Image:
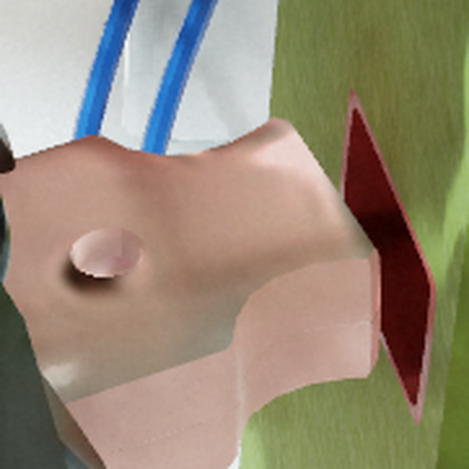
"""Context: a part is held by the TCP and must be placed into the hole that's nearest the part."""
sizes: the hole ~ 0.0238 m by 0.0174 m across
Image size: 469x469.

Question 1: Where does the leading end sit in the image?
[337, 242]
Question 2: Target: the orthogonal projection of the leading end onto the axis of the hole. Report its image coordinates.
[345, 263]
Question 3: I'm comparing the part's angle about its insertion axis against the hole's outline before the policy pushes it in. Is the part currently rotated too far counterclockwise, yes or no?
Yes.
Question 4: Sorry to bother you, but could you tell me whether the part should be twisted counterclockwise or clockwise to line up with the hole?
Clockwise
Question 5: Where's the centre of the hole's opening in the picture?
[384, 256]
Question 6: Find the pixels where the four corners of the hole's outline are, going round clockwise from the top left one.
[353, 97], [432, 284], [416, 415], [339, 229]
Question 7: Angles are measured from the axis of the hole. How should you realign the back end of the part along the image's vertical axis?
Tilt it up
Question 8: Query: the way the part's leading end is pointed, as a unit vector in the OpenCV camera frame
[0.88, -0.25, 0.39]
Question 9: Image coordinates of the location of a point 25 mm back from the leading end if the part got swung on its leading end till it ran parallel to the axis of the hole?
[67, 287]
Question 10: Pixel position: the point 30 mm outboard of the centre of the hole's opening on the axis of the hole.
[60, 311]
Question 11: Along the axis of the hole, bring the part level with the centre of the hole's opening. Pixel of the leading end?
[376, 235]
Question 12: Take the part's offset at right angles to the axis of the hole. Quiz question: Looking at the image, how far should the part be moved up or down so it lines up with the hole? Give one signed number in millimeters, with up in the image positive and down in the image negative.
-2.0 mm
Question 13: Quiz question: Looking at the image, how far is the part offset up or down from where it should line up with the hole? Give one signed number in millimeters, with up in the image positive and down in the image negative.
+2.0 mm
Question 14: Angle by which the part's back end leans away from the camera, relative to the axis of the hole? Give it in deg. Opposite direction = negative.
-5
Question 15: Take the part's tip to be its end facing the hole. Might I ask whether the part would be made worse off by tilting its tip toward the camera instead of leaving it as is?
No
